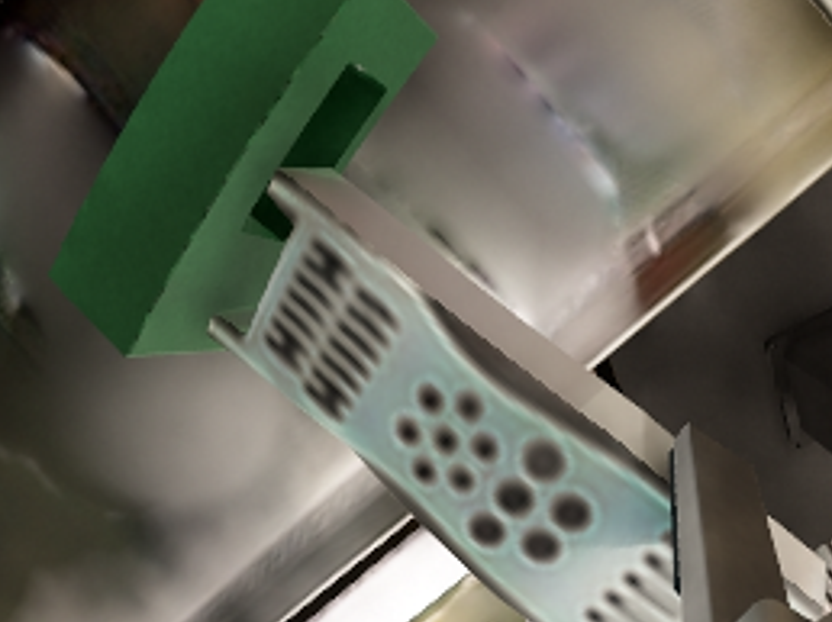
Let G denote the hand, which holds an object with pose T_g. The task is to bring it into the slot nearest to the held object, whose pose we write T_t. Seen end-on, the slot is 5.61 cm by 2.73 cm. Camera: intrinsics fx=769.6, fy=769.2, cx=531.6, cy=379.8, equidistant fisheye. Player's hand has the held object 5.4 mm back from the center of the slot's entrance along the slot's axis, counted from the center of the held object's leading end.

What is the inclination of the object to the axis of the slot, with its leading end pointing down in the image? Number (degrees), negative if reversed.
-1.2

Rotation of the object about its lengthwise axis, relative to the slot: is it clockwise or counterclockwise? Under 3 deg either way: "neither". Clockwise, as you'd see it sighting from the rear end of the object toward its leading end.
Counterclockwise

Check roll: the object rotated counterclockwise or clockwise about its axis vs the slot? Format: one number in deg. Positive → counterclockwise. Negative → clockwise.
14.5

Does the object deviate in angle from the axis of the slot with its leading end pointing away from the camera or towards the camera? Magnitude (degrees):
Away, 0.4 deg

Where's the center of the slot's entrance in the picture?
[314, 156]

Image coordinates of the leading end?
[264, 250]

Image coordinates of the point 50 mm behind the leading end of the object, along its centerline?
[392, 360]

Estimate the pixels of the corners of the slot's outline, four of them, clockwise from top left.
[351, 58], [389, 87], [285, 242], [236, 233]

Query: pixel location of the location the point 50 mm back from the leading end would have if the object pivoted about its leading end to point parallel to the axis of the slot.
[395, 357]

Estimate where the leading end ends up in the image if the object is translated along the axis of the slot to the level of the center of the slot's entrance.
[251, 240]

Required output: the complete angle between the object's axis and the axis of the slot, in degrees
1.2 deg
